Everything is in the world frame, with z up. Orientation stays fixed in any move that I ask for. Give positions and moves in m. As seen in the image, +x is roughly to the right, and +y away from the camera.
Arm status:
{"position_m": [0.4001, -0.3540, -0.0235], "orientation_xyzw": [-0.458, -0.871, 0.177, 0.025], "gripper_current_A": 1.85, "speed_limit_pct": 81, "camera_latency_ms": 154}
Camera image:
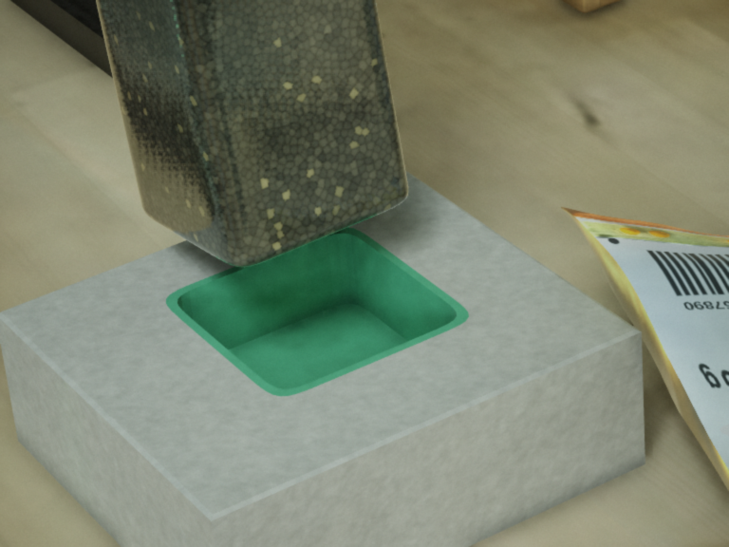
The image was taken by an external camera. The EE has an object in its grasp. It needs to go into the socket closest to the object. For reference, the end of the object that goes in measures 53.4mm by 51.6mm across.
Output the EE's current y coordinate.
-0.3540
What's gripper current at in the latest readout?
1.85 A
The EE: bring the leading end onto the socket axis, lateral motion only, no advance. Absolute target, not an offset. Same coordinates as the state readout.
[0.4098, -0.3735, -0.0235]
